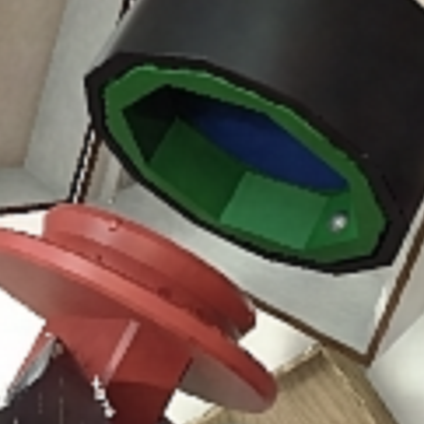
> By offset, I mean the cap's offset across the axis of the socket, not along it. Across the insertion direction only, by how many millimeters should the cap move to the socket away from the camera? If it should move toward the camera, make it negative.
-10.2 mm
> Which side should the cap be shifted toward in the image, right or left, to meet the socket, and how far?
Right, 4.8 mm
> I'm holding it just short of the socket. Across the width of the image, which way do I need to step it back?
To the right.
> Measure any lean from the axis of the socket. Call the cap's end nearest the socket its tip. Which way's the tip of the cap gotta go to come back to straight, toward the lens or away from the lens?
Away
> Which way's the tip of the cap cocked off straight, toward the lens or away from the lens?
Toward
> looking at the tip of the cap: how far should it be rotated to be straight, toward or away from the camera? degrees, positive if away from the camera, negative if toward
+5°
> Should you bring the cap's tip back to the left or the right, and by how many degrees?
The right, 2°
